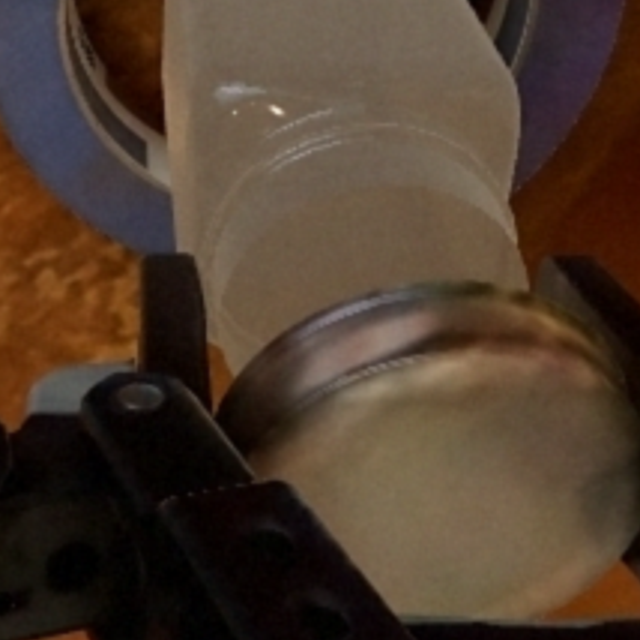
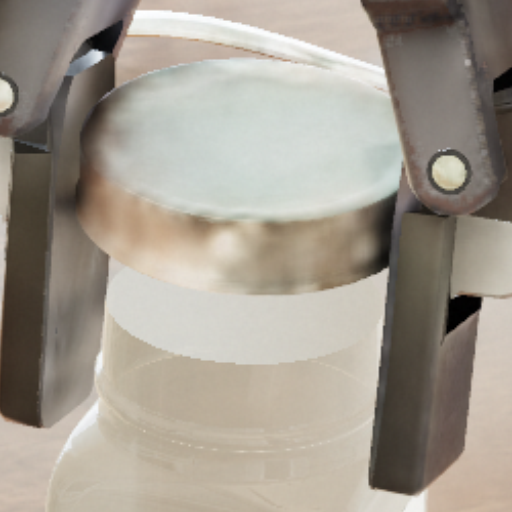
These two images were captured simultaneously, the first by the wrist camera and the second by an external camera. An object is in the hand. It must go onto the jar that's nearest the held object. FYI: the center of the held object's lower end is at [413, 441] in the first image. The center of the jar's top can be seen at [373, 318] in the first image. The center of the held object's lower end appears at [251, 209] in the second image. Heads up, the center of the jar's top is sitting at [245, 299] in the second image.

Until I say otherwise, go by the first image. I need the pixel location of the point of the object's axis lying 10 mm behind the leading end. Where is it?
[435, 511]

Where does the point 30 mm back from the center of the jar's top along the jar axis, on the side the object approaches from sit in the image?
[426, 502]

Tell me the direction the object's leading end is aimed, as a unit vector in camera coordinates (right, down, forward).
[-0.01, -0.56, 0.83]

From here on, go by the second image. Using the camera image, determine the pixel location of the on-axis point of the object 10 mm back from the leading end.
[254, 141]

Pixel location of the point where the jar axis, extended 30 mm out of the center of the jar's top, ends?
[250, 90]

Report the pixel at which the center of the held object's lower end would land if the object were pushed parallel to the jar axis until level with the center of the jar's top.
[248, 317]

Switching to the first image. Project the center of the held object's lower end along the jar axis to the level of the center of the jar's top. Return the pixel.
[387, 352]

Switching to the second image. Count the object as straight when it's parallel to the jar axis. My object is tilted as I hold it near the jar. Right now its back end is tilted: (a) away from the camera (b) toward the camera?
b

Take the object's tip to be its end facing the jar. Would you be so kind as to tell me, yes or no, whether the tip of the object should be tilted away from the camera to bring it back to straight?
No

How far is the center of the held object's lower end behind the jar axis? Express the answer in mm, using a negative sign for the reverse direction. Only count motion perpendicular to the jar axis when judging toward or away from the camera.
-5

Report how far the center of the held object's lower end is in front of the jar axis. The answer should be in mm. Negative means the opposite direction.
5

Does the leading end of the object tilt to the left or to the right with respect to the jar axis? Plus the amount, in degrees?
left, 1°

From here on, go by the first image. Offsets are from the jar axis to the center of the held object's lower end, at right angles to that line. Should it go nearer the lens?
Yes
